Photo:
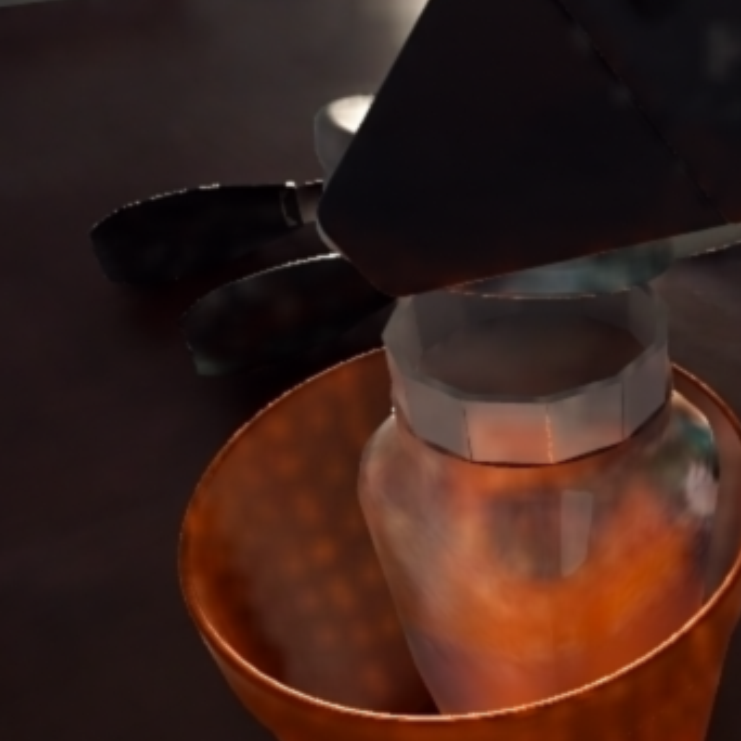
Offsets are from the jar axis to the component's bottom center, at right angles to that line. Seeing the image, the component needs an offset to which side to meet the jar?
The right
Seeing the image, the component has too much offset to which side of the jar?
The left
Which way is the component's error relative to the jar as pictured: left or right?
Left
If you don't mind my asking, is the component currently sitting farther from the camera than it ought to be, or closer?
farther
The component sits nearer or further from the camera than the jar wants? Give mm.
Further, 2.9 mm.
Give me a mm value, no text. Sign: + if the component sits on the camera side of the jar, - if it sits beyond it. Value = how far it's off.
-2.9
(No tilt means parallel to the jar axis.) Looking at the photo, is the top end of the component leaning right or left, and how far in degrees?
Right, 9°
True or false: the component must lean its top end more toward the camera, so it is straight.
True
